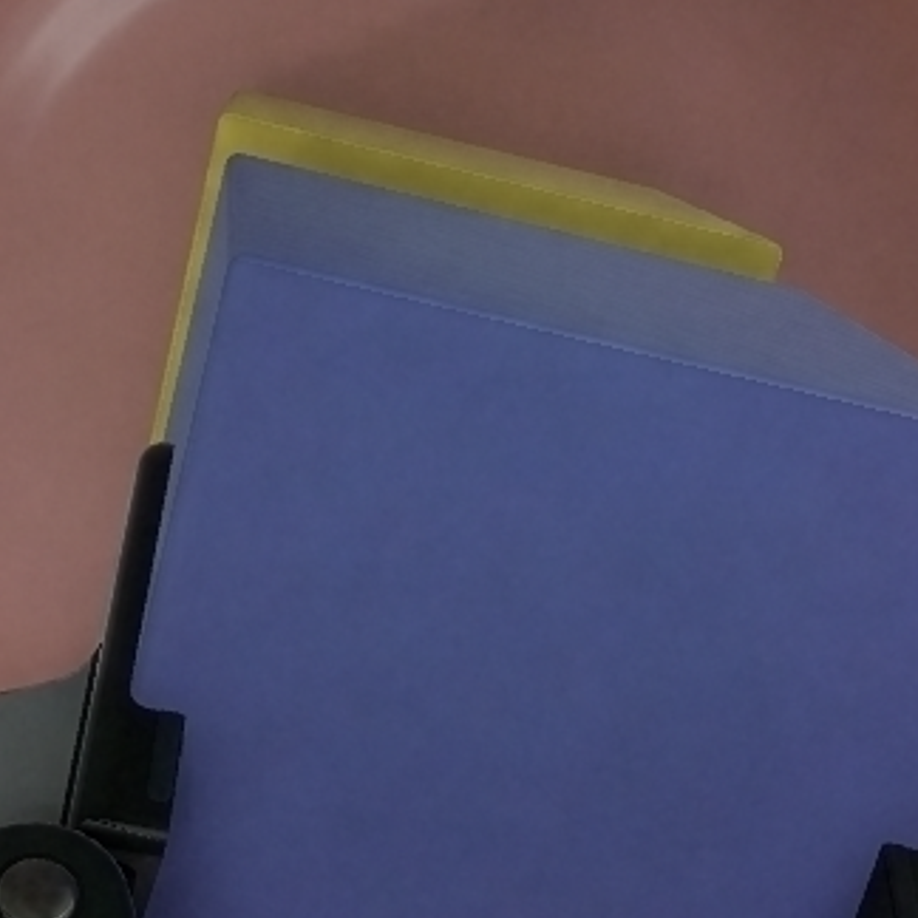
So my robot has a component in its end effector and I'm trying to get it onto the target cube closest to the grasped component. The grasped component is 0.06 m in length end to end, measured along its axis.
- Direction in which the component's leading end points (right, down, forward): [-0.07, -0.30, 0.95]
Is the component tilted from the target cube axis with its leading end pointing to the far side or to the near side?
Near side
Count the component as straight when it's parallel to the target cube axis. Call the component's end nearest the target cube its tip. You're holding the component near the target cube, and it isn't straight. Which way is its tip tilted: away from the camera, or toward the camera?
toward
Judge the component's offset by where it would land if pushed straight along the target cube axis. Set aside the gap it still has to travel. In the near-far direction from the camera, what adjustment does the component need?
Move it nearer the camera.
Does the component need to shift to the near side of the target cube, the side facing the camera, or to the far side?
near
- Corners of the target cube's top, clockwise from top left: (218, 107), (790, 244), (631, 778), (99, 669)
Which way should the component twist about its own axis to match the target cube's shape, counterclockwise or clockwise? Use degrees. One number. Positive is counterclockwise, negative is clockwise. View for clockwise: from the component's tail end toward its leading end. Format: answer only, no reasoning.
1
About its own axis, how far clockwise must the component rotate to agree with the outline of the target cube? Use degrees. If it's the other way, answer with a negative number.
-1
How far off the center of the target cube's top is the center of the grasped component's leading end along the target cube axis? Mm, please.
Unclear when looking along the axis: probably 0 to 18 mm. A side view would help.
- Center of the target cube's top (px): (436, 461)
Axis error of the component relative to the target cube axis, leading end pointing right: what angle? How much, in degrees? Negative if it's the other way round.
-1
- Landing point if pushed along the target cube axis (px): (442, 488)
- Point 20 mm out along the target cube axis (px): (455, 513)
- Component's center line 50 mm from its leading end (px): (527, 698)
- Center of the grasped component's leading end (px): (447, 500)
